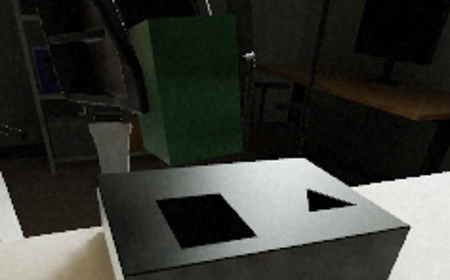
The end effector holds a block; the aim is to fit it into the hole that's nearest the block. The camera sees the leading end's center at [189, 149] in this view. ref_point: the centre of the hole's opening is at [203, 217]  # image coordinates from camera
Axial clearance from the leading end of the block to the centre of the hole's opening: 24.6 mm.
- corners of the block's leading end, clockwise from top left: [143, 147], [203, 137], [242, 151], [170, 165]
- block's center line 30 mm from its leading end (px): [177, 56]
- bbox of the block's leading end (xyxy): [143, 137, 242, 165]
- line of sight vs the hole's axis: 62 deg
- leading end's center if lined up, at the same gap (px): [205, 156]
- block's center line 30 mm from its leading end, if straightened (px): [190, 56]
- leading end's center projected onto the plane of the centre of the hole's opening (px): [188, 208]
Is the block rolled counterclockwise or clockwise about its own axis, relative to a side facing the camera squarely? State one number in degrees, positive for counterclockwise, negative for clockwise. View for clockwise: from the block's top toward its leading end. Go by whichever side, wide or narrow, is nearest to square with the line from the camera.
18
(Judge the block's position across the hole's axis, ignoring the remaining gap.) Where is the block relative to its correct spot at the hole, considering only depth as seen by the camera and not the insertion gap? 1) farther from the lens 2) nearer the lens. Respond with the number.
1
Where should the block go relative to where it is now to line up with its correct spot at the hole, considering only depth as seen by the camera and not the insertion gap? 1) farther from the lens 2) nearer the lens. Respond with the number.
2
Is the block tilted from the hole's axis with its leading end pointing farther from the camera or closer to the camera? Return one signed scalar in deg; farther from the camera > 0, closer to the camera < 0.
-6
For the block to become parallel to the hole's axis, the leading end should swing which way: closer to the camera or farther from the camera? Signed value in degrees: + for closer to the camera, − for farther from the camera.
-6
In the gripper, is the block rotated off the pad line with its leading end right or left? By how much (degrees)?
0 deg
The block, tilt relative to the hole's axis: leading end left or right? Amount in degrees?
right, 8 deg
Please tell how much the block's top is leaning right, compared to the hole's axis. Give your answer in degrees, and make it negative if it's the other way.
-8
